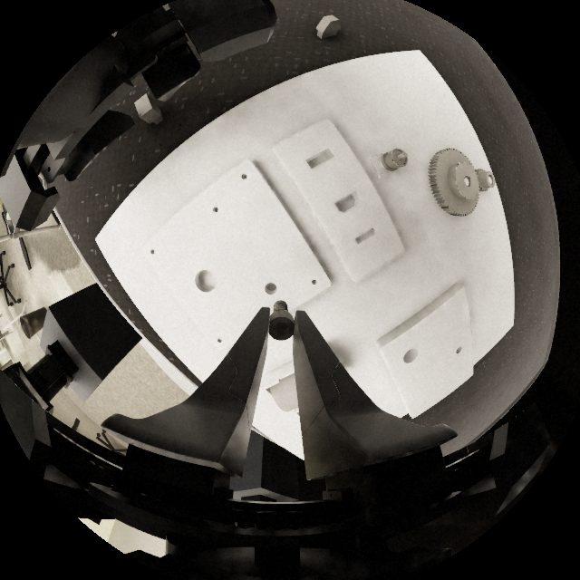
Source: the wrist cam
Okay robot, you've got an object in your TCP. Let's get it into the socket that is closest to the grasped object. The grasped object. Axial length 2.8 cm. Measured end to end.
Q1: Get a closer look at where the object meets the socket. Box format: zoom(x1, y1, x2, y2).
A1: zoom(220, 260, 320, 360)
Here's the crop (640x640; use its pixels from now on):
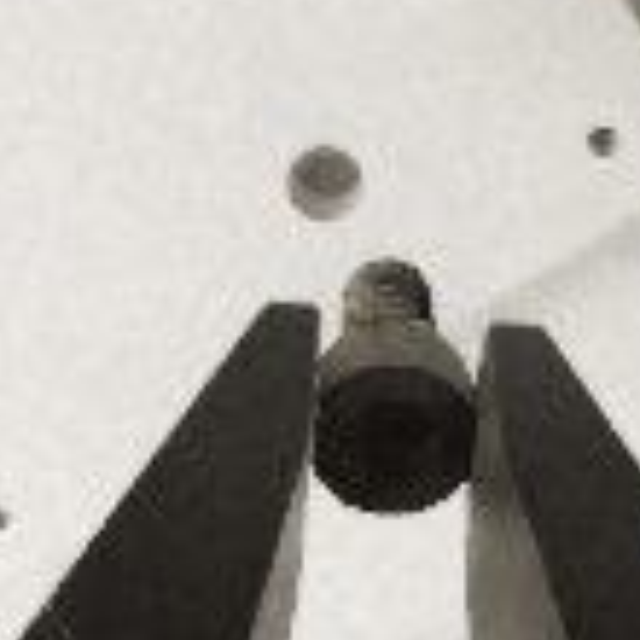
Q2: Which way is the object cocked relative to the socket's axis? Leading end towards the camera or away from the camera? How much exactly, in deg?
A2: 1° away
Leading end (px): (386, 297)
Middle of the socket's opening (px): (326, 184)
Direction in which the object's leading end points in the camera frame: [-0.06, -0.30, 0.95]
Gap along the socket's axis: 33.3 mm
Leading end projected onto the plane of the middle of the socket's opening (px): (387, 184)
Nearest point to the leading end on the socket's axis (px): (310, 297)
